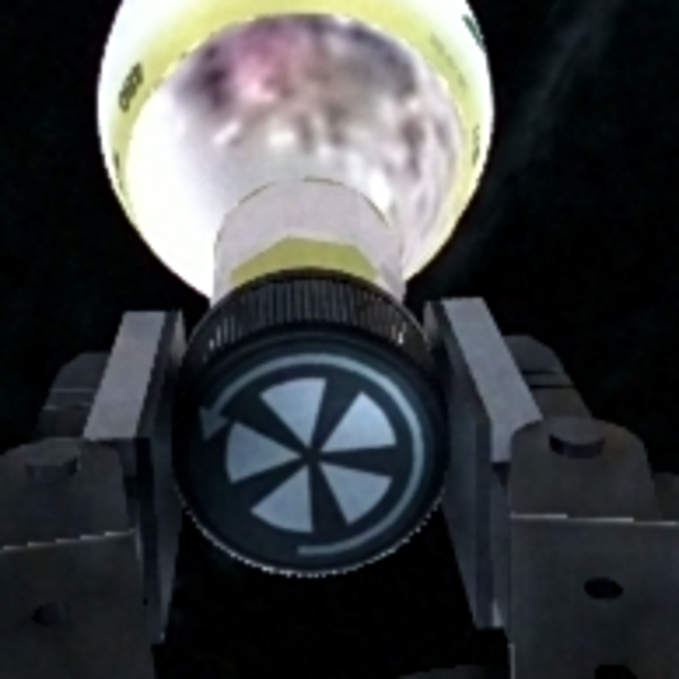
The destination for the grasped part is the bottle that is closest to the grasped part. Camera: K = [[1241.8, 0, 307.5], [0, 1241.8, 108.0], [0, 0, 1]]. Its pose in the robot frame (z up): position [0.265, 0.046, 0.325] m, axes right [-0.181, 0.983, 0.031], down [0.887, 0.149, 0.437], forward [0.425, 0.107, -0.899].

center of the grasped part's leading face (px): (307, 387)
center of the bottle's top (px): (306, 309)
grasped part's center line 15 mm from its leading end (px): (310, 450)
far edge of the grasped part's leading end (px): (313, 502)
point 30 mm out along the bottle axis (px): (315, 471)
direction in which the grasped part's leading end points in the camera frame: [-0.02, -0.25, 0.97]
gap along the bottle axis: 11.7 mm
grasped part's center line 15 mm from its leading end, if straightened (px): (311, 473)
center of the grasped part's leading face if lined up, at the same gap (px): (309, 365)
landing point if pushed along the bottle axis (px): (304, 330)
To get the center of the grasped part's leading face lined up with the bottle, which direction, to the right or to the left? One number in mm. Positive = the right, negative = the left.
0.4
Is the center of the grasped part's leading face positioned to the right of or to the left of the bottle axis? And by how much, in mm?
left, 0.4 mm
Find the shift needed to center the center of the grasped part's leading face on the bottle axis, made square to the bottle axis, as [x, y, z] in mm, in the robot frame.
[-3.3, -0.3, 0.0]
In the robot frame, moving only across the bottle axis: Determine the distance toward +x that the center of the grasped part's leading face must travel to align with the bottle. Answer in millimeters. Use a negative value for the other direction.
-3.3
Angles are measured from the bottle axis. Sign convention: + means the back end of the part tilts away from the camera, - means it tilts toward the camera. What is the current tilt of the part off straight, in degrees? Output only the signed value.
-12
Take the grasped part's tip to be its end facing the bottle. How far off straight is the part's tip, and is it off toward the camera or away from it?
12°, away from the camera
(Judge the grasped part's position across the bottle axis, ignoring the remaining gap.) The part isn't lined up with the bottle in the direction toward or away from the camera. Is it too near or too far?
Too far
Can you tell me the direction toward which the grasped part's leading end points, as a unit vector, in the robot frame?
[0.20, 0.04, -0.98]
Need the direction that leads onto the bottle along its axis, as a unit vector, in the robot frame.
[0.00, 0.00, -1.00]
